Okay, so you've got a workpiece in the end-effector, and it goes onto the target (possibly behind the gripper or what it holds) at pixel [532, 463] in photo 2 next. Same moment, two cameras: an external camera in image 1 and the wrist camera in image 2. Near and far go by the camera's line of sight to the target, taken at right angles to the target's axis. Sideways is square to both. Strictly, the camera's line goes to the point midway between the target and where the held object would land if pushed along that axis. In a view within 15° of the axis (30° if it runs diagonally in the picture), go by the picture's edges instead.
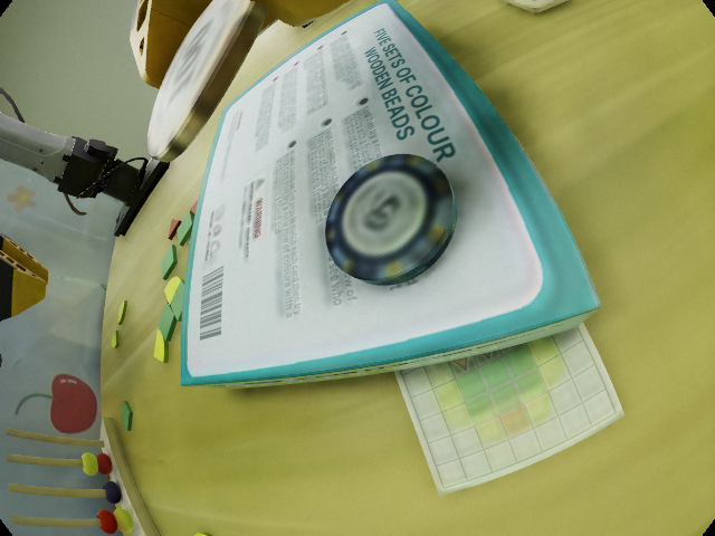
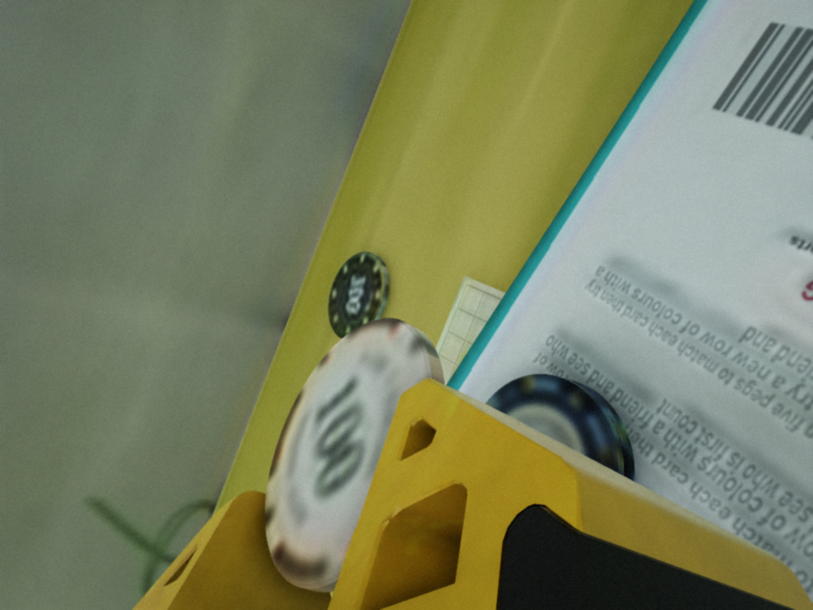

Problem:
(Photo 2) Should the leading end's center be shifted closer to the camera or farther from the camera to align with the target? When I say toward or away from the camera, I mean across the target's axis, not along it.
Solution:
Farther
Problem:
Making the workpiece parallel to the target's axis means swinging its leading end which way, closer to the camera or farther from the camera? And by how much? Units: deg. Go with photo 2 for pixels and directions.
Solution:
6° farther
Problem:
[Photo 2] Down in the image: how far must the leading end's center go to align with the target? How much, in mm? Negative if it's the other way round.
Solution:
-0.3
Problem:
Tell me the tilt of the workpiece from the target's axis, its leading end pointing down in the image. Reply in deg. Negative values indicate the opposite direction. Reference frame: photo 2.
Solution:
+13
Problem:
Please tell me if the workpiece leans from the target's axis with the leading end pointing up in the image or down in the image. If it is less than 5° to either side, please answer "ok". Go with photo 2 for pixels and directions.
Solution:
Down
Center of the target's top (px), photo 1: [381, 210]
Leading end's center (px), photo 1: [204, 64]
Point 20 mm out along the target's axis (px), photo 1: [341, 172]
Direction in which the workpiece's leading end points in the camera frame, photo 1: [0.58, 0.05, 0.81]
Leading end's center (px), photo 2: [355, 447]
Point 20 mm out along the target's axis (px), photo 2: [471, 457]
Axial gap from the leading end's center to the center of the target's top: 56.9 mm
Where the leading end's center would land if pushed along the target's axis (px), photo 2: [570, 469]
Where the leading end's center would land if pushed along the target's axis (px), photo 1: [361, 196]
